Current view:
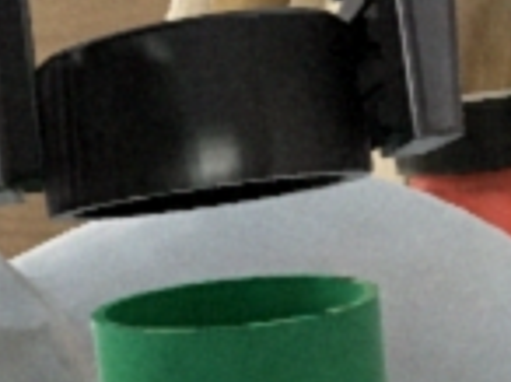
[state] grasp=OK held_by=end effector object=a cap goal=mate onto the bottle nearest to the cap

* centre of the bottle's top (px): (231,301)
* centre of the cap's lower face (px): (206,198)
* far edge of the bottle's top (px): (228,278)
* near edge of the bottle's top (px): (235,328)
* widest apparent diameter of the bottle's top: 290 px
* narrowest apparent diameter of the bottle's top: 51 px
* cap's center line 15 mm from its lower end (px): (187,67)
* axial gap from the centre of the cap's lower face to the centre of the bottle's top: 8.9 mm
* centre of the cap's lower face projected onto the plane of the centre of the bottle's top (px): (215,276)
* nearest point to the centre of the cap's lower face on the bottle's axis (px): (221,214)
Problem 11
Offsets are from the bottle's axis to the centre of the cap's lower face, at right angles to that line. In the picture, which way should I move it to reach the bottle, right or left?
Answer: right
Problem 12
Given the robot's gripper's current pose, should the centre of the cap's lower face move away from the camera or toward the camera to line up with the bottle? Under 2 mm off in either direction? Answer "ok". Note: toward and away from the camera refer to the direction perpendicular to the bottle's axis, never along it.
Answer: toward
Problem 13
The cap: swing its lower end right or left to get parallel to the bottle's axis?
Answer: left
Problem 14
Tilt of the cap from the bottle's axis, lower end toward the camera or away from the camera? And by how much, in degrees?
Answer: toward, 10.1°
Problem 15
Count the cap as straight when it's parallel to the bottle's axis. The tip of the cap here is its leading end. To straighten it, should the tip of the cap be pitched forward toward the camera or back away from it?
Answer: The tip should be pitched back away from the camera.
